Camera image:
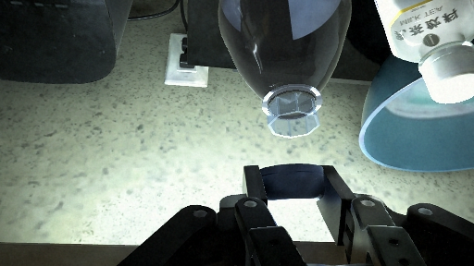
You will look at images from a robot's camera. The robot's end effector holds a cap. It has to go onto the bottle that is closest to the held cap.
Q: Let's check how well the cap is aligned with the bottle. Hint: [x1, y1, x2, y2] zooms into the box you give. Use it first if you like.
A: [220, 80, 380, 240]
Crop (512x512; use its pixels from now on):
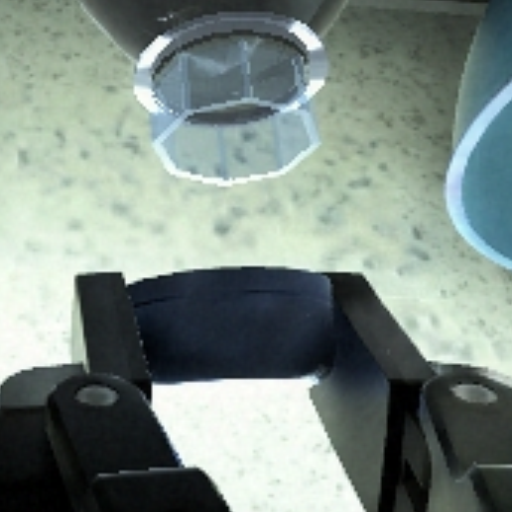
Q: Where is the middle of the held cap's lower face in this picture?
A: (221, 288)
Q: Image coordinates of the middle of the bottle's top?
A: (236, 144)
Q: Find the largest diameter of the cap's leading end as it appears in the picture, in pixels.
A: 214
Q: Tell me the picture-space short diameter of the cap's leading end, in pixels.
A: 39
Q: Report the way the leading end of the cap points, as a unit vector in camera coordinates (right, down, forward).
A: [-0.03, -0.96, 0.29]
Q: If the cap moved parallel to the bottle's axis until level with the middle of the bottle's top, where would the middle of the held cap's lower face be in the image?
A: (209, 153)
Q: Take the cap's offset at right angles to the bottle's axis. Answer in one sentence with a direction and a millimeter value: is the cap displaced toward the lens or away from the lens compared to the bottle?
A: It is displaced 2 mm away from the lens.
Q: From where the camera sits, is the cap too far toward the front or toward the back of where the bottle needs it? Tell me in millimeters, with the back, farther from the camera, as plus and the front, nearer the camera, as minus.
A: +2 mm
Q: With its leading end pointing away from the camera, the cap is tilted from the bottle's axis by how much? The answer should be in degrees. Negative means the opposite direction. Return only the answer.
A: -13
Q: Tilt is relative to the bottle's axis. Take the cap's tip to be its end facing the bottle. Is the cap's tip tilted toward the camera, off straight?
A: Yes.
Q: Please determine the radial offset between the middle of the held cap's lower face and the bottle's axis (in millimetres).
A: 5
